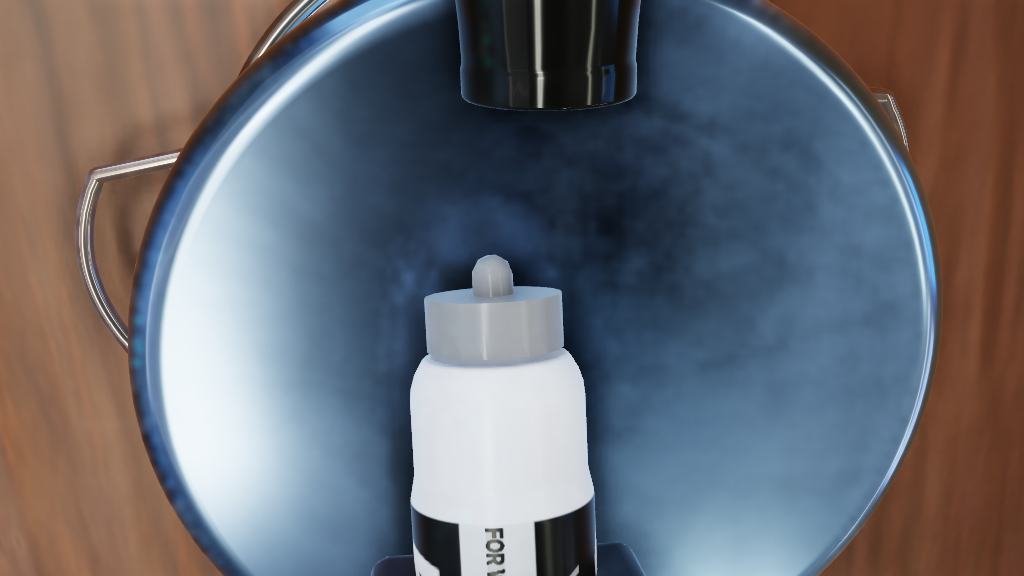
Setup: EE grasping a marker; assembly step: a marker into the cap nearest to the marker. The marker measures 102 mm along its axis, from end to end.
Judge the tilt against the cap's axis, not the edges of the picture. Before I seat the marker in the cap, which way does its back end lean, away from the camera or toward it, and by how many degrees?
Toward the camera, by 15 degrees.
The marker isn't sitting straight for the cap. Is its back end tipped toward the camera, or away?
Toward
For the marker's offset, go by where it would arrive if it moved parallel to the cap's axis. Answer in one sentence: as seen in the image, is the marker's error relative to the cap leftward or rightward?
Its error is leftward.
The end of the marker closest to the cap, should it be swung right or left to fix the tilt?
It should be swung right.
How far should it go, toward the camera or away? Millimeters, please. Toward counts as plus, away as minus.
-1.6 mm
